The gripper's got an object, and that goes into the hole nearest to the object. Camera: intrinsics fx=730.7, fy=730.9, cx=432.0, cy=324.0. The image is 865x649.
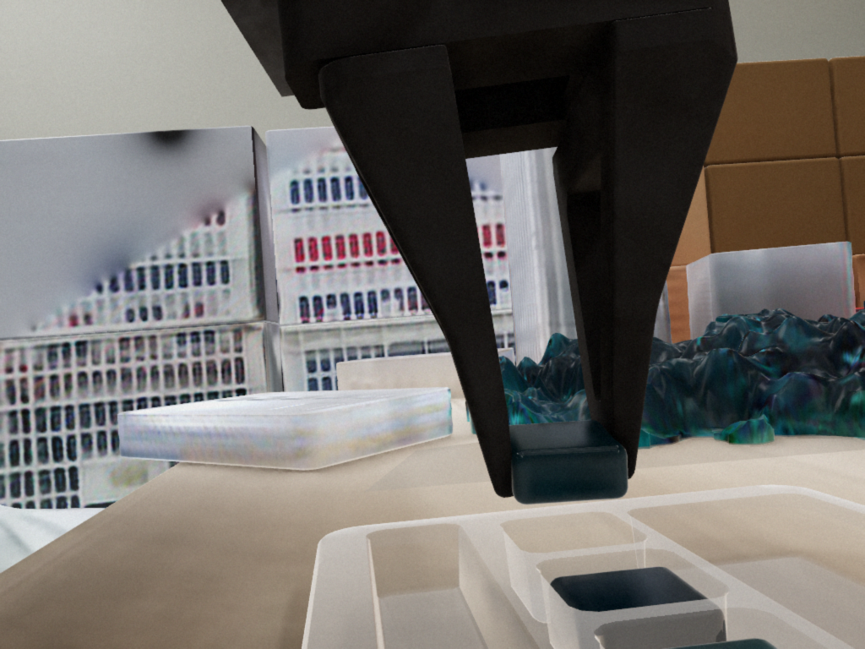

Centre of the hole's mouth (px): [569, 530]
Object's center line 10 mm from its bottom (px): [559, 433]
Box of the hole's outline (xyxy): [498, 510, 652, 554]
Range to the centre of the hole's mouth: 14.3 cm
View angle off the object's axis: 70°
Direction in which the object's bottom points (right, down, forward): [0.06, 0.99, 0.13]
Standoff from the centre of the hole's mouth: 0.0079 m
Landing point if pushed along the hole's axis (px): [565, 527]

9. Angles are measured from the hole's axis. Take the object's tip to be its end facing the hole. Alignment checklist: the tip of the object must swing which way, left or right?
right

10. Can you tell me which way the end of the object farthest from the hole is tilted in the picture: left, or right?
Right

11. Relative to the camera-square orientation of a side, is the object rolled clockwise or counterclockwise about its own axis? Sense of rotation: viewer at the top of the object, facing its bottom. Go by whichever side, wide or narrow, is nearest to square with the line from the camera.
Counterclockwise

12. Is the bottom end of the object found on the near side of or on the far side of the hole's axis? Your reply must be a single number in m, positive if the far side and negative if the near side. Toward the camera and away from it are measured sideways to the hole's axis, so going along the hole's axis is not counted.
0.0022

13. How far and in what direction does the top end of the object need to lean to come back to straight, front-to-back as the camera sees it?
8° away from the camera

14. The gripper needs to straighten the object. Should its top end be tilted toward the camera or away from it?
away

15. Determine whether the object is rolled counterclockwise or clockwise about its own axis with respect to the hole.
Clockwise

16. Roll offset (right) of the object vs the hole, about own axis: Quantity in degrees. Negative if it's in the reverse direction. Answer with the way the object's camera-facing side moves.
-6
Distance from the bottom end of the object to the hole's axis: 0.0023 m
